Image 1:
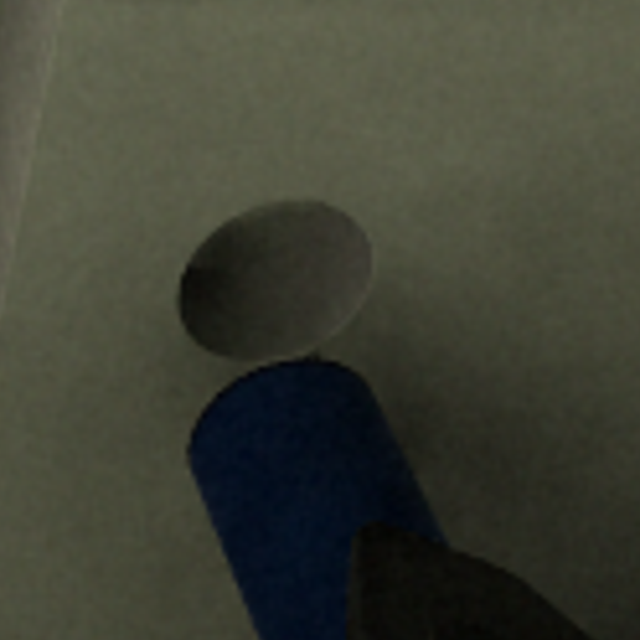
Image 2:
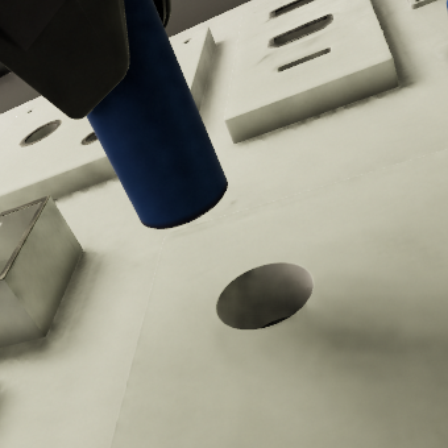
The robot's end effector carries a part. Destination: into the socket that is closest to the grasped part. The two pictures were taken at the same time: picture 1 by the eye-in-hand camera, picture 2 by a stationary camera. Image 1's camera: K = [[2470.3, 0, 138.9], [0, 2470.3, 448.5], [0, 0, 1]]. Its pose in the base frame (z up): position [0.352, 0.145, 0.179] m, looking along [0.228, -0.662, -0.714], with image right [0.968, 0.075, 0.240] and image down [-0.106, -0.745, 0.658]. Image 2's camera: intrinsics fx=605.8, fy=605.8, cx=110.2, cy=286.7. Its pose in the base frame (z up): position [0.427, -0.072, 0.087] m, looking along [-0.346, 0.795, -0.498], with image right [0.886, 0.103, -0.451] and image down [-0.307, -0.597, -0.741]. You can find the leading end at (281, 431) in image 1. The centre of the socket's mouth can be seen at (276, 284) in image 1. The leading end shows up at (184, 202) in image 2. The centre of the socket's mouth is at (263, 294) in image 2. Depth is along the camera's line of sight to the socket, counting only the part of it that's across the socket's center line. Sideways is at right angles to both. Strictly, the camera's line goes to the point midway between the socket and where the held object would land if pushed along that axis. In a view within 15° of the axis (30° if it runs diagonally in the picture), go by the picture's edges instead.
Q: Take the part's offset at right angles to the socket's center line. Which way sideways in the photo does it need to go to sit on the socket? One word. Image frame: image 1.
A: right
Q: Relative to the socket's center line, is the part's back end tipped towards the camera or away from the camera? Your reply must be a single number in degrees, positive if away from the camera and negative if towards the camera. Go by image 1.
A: 0
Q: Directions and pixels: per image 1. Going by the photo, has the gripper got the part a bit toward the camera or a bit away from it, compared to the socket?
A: A bit toward the camera, 4.8 mm.
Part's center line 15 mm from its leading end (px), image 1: (340, 561)
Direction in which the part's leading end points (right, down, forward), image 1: [-0.25, -0.65, 0.72]
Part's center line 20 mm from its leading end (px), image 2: (133, 93)
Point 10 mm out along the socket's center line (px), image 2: (243, 250)
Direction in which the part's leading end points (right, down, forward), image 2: [0.44, 0.75, 0.49]
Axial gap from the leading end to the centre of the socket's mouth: 21.3 mm
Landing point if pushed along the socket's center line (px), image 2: (229, 296)
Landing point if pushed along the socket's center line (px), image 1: (211, 267)
